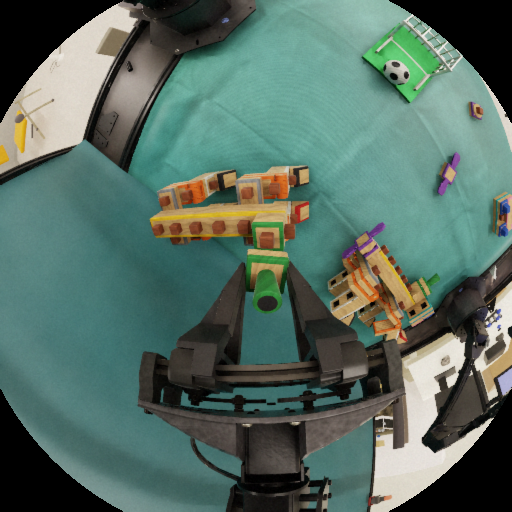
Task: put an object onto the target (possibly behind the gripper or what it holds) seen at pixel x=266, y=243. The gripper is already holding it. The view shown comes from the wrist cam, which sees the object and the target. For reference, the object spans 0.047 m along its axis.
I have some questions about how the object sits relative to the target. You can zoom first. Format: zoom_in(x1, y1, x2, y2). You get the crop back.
zoom_in(200, 210, 310, 320)
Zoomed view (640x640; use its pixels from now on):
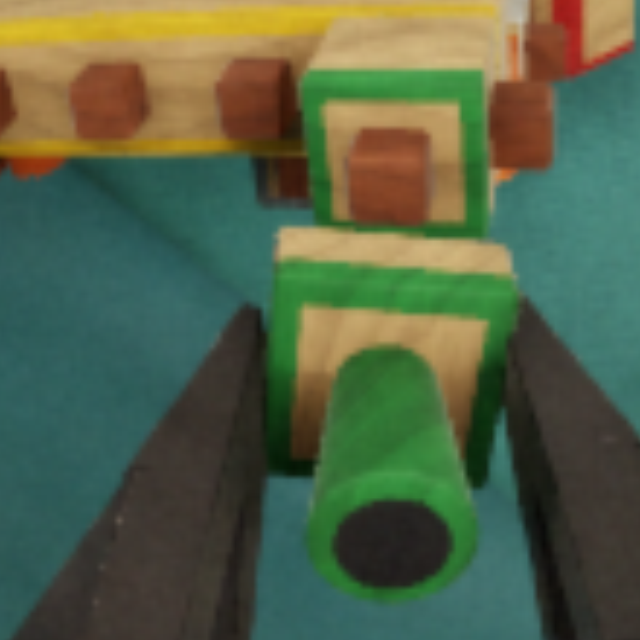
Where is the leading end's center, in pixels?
(382, 332)
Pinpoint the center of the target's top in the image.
(384, 195)
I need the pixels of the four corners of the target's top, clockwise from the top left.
(343, 161), (420, 162), (425, 229), (350, 227)
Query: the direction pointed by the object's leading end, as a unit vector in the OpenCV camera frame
[0.02, -0.44, 0.90]
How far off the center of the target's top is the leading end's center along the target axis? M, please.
0.0329 m
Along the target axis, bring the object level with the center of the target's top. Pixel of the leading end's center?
(414, 214)
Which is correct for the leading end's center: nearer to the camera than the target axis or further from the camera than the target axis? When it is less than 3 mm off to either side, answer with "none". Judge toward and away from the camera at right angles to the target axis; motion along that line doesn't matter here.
none
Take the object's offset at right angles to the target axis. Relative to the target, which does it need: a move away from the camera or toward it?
toward
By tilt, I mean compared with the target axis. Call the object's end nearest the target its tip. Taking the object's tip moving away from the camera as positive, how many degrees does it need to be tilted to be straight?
-10°
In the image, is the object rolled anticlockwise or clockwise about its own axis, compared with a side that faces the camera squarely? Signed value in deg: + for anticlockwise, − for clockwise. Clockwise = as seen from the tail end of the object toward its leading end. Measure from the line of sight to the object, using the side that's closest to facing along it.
-9
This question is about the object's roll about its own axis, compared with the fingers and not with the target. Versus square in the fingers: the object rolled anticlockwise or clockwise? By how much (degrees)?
9° clockwise
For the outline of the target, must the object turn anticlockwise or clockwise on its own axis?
Anticlockwise
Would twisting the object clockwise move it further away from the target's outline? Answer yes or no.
Yes
